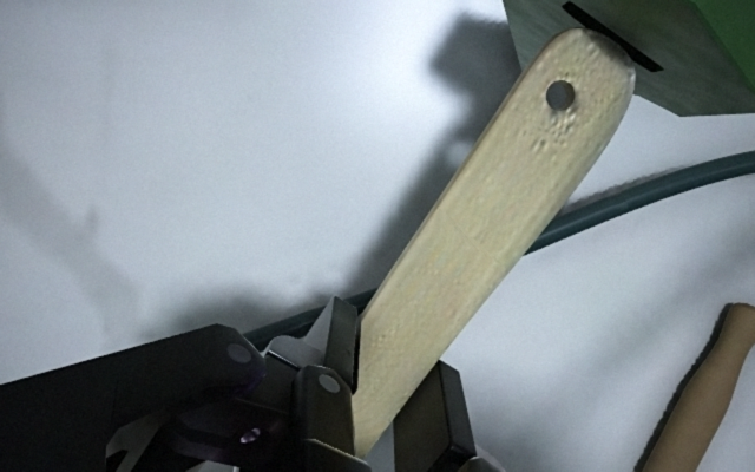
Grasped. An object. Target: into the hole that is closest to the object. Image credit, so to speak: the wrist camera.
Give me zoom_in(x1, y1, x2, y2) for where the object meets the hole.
zoom_in(315, 0, 755, 440)
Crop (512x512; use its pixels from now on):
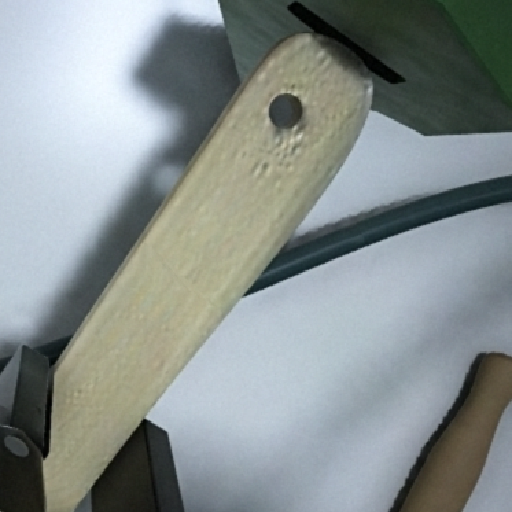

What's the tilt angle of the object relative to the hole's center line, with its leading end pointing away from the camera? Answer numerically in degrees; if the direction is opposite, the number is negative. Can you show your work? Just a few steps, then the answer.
If it were straight, the object would be seen about 73° from end-on
It's seen about 72° from end-on
Its back end leans 73 - 72 = 1° towards the camera, so its leading end points away from the camera
Answer: 1

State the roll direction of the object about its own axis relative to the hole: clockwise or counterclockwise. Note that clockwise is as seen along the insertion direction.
Clockwise

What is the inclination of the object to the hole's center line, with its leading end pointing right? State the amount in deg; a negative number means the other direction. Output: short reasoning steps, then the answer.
Leading end at (343, 48)
50 mm back along its center line: (207, 244)
If it were straight, that would be at (206, 243)
The difference has a component of 0.9 px right
At about 4.56 px/mm, that's 0.9 / 4.56 = 0.2 mm
Its back end leans asin(0.2 / 50) = 0° that way
Answer: 0

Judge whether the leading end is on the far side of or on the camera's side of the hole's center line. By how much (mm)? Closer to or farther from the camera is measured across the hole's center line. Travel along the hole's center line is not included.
4.4 mm to the camera's side

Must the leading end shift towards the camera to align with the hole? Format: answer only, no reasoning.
No
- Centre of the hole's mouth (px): (344, 44)
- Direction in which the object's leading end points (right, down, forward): [0.55, -0.82, -0.13]
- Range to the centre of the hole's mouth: 17.3 cm
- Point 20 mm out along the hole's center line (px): (289, 122)
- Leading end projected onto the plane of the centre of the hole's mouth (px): (349, 39)
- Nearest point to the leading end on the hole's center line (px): (338, 53)
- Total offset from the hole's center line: 4.4 mm
